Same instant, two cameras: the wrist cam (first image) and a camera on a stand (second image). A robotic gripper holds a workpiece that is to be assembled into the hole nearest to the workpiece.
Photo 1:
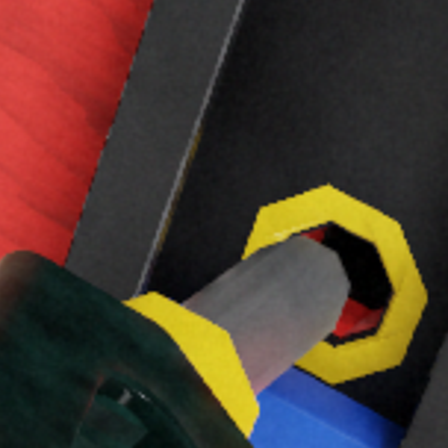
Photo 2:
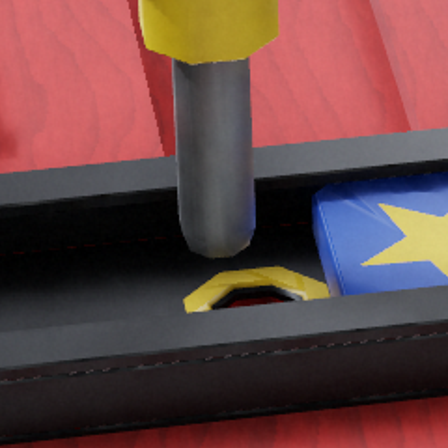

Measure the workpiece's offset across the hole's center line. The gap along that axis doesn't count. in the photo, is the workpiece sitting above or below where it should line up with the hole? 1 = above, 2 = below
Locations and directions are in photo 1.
1
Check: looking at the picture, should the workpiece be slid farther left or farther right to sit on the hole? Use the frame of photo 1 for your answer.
Farther left
